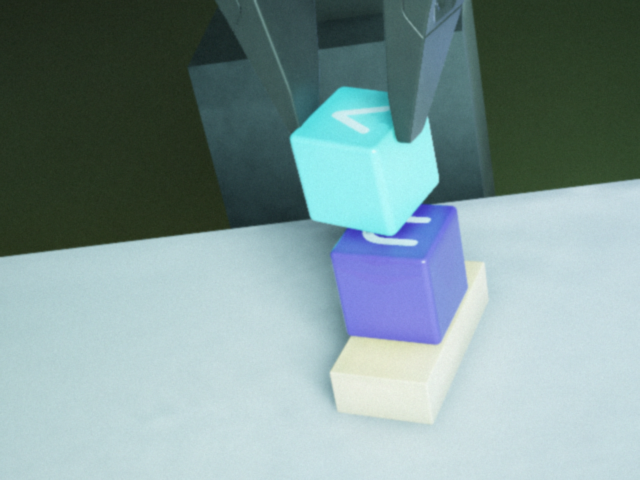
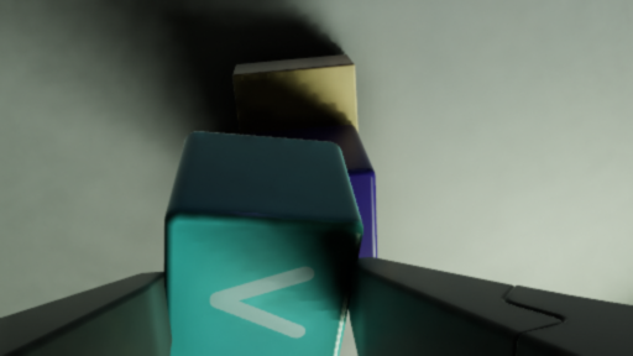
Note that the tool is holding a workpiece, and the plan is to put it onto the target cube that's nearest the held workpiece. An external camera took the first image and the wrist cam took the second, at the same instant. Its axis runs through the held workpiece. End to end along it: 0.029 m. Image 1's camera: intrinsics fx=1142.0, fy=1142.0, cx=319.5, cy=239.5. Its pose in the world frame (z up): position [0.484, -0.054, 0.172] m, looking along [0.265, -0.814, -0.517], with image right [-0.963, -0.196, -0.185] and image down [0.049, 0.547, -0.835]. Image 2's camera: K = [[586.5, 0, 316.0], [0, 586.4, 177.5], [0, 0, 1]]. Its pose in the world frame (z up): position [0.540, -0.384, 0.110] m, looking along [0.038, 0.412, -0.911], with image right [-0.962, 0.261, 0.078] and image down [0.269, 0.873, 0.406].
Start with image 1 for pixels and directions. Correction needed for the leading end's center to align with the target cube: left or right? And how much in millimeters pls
3.7 mm right
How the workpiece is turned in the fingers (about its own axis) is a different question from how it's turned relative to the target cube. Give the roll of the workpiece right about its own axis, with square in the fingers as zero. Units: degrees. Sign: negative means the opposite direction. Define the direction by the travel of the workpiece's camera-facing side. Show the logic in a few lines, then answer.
Across its leading end, its midline runs from [334, 193] to [419, 209]
Square in the fingers, that would run from [331, 197] to [421, 205]
So it's rolled about 8° left
=> -8
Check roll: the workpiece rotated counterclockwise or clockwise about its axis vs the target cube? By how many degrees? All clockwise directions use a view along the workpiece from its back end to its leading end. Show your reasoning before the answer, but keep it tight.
Across its leading end, its midline runs from [334, 193] to [419, 209]
Matched to the target cube, that would run from [330, 199] to [422, 204]
So it's rolled about 11° clockwise
=> 11 deg clockwise
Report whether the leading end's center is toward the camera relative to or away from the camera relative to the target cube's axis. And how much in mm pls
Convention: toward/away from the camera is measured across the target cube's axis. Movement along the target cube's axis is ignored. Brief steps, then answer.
Image 1: leading end at [375, 201], target cube at [393, 228]
Image 2: leading end at [258, 201], target cube at [308, 239]
Let g be the gap along the axis, d the offset away from image 1's camera, and s the offset to the right in image 1
s ≈ -3.7 mm
In image 1 it looks 8.7 mm out along the axis: 0.85 g + 0.52 d = 8.7
In image 2 it looks -8.8 mm out along the axis: 0.5 g - 0.8 d - 0.34 s = -8.8
Solving: g = 1.8 mm, d = 13.7 mm
=> 13.7 mm away
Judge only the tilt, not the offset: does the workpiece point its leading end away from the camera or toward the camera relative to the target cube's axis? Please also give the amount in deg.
4 deg away
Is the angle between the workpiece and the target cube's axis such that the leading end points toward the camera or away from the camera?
Away
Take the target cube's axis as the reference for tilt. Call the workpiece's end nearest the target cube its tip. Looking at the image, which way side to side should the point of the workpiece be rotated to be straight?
Left
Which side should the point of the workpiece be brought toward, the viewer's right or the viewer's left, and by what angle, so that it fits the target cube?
The viewer's left, 2°
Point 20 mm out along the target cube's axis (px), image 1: [382, 167]
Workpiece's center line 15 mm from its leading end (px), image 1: [366, 158]
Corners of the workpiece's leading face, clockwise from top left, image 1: [358, 167], [442, 181], [394, 239], [308, 221]
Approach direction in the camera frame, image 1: [0.19, 0.84, 0.52]
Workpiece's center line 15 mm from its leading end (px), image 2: [259, 244]
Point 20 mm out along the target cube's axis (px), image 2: [315, 295]
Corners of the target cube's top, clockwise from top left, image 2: [229, 182], [376, 168], [379, 290], [246, 303]
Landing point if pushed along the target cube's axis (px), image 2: [258, 196]
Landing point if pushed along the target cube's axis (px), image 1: [376, 206]
